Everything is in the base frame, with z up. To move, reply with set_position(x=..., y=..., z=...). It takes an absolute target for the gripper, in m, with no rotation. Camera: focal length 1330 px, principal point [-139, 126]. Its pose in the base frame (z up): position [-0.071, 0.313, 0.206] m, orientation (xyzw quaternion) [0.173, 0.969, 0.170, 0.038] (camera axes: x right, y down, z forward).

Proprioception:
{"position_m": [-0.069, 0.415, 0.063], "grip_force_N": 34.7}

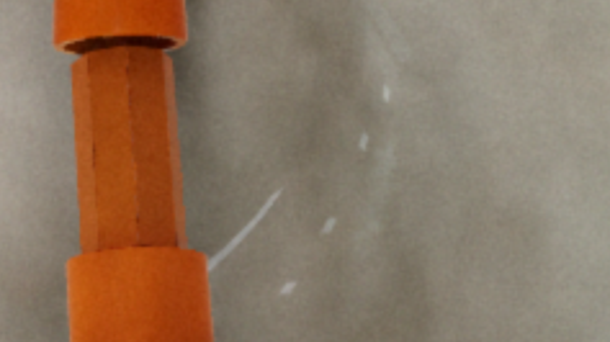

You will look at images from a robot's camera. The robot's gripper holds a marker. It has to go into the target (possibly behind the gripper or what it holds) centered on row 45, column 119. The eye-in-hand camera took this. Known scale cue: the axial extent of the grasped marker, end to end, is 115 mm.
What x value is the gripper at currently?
-0.069
